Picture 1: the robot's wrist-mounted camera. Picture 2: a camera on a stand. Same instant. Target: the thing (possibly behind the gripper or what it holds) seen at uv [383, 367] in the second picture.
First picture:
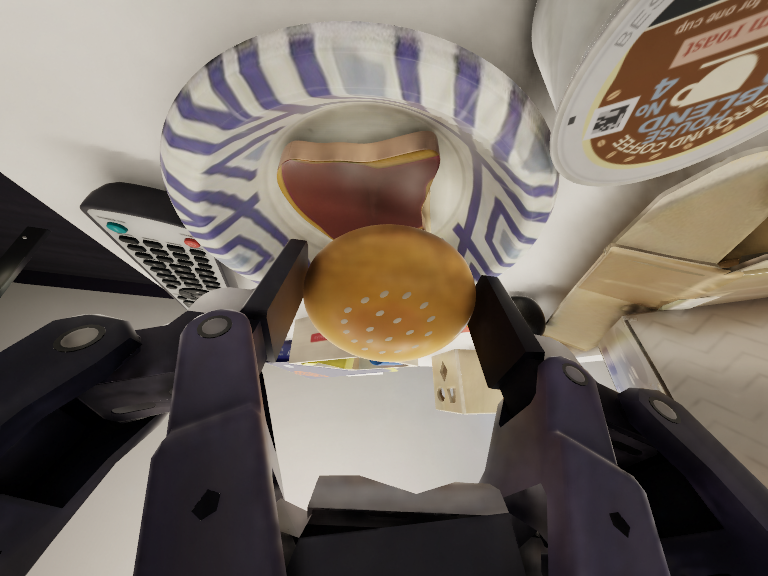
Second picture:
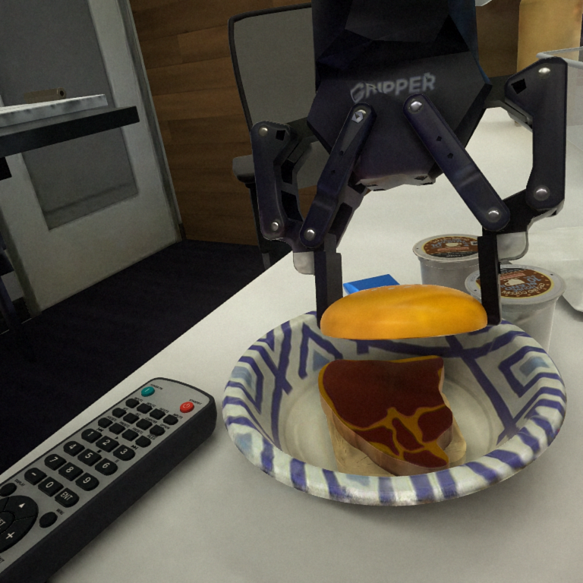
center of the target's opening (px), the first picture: (368, 258)
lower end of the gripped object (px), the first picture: (388, 298)
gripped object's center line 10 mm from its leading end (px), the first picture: (388, 315)
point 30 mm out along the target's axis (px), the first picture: (366, 319)
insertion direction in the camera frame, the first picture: [0.00, -0.91, 0.41]
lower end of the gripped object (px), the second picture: (401, 329)
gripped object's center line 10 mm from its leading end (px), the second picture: (400, 307)
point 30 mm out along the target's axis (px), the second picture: (378, 310)
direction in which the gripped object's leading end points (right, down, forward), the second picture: [0.07, 1.00, 0.03]
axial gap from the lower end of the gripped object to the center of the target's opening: 0.0200 m
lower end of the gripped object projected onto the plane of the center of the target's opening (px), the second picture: (403, 368)
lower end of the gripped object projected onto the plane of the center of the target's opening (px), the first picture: (388, 259)

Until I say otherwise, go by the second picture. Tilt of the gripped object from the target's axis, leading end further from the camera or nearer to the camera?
nearer
